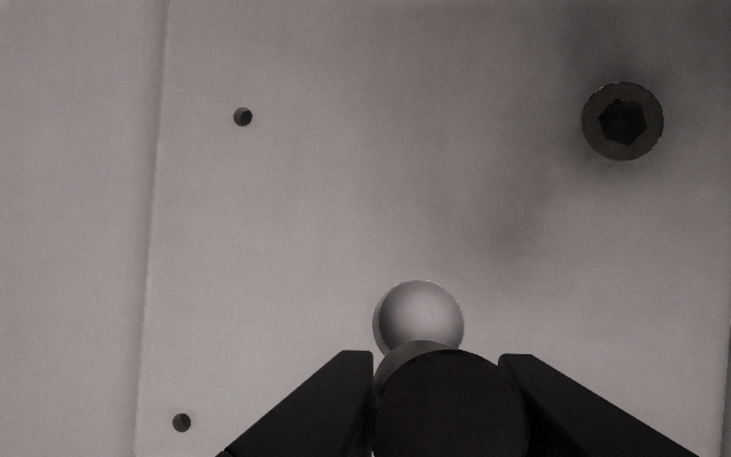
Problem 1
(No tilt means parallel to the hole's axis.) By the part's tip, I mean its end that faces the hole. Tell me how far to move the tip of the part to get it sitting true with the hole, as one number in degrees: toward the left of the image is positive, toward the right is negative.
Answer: -8.9°
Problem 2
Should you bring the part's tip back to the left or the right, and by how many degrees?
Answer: The right, 8.9°
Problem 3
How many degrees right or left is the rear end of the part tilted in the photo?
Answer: 8.9° right.
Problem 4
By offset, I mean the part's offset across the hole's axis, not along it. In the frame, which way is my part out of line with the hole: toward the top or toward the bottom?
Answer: bottom
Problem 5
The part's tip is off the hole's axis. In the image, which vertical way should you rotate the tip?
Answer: Up
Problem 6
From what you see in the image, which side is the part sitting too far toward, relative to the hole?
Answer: The right
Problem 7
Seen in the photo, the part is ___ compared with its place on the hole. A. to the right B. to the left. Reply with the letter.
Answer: A
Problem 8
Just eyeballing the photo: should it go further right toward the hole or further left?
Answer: It should go further left.
